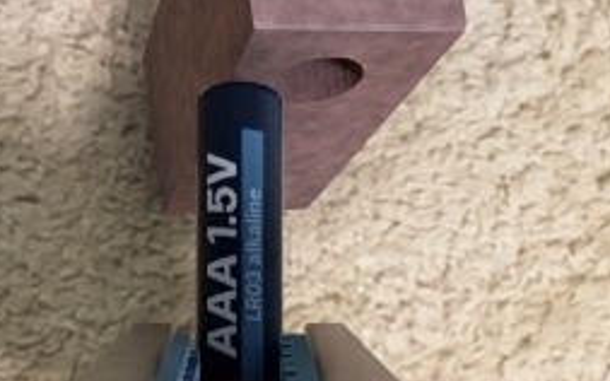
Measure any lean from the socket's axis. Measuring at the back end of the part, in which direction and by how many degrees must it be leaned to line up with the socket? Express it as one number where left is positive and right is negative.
-7.4°
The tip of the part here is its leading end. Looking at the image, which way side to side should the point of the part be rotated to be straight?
Left
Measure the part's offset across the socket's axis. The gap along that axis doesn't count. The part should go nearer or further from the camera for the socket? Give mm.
Further, 5.5 mm.
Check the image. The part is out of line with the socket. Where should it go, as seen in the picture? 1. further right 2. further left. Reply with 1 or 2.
1
